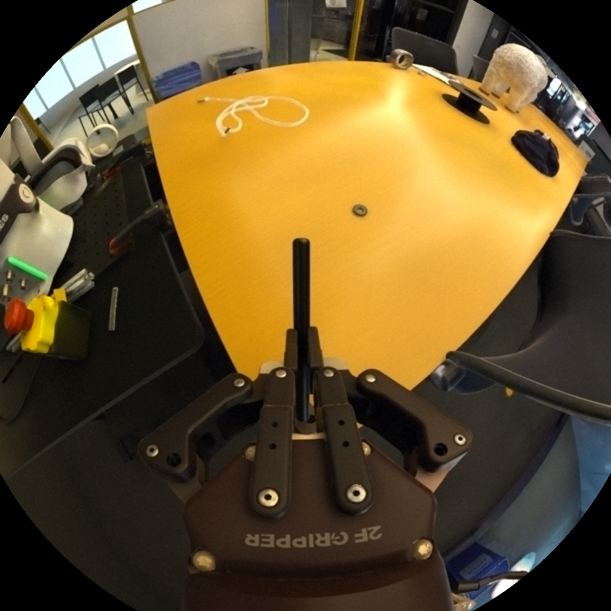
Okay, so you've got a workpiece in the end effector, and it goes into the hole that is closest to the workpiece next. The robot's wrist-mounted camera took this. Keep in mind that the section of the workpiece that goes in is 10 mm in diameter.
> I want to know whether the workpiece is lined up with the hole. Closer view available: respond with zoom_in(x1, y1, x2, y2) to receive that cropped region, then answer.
zoom_in(250, 350, 350, 450)
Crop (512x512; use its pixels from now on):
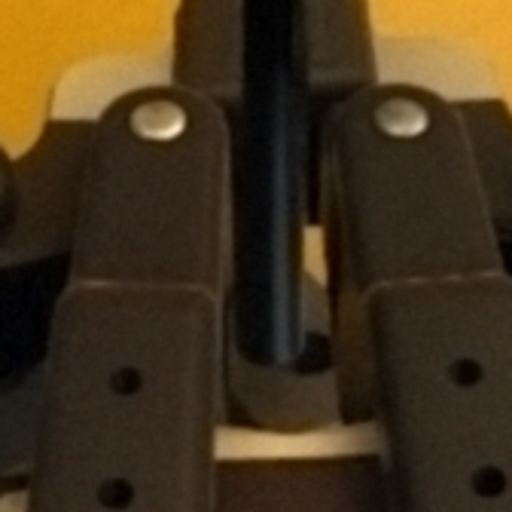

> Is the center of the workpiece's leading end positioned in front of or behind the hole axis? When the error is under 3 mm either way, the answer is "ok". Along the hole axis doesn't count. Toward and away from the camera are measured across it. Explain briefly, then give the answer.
Leading end at x=268, y=353, hole at x=304, y=352
Gap along the axis ≈ 6.6 mm
Pushed straight in, it lands at x=268, y=387
Its miss has a component of 34.8 px toward the viewer
Scale that way ≈ 4.32 px/mm
Offset = 34.8 / 4.32 = 8.1 mm
Answer: In front

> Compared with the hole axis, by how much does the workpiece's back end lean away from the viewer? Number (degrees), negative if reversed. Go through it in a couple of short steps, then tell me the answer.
If it were straight, the workpiece would be seen about 50° from end-on
It's seen about 50° from end-on
Its back end leans 50 - 50 = 0°
Answer: 0

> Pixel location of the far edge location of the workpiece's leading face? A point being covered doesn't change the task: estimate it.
x=269, y=333

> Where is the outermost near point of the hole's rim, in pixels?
x=305, y=376

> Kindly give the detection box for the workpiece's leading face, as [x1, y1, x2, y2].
[236, 333, 301, 374]

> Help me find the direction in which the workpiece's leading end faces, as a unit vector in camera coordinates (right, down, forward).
[0.00, 0.97, 0.23]

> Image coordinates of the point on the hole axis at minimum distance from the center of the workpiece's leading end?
x=305, y=319

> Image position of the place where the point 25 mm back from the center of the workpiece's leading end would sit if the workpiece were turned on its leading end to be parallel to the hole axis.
x=268, y=210
